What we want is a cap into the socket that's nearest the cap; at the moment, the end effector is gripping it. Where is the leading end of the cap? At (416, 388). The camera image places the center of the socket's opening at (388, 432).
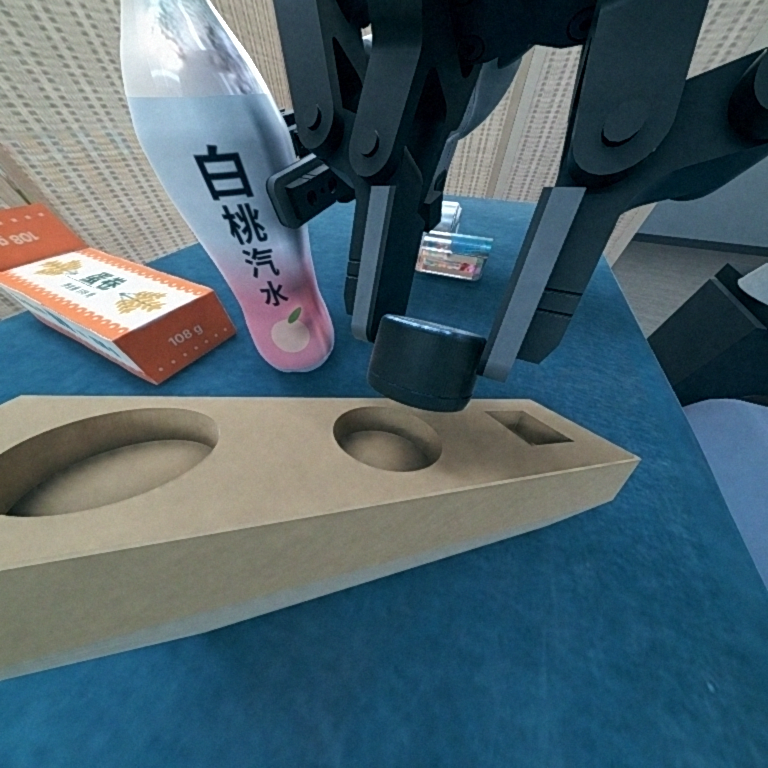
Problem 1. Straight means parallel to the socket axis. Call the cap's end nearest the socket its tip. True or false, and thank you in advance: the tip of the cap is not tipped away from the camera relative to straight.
True
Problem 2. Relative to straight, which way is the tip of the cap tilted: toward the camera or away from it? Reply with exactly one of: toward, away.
toward
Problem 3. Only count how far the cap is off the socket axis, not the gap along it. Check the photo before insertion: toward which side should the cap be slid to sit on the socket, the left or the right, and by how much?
The left, 6 mm
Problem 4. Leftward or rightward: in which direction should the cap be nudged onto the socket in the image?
Leftward
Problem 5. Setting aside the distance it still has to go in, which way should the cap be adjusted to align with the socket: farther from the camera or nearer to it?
Farther
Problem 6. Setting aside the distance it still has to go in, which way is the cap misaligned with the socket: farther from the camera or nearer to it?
Nearer
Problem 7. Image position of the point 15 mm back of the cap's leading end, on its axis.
(430, 339)
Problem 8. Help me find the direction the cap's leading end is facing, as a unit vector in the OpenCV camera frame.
[-0.21, 0.92, 0.32]
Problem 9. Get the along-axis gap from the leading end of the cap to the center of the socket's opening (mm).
18 mm
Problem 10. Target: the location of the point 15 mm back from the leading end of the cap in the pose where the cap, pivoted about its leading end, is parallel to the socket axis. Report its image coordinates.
(428, 339)
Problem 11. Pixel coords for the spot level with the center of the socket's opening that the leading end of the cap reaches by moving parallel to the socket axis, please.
(404, 438)
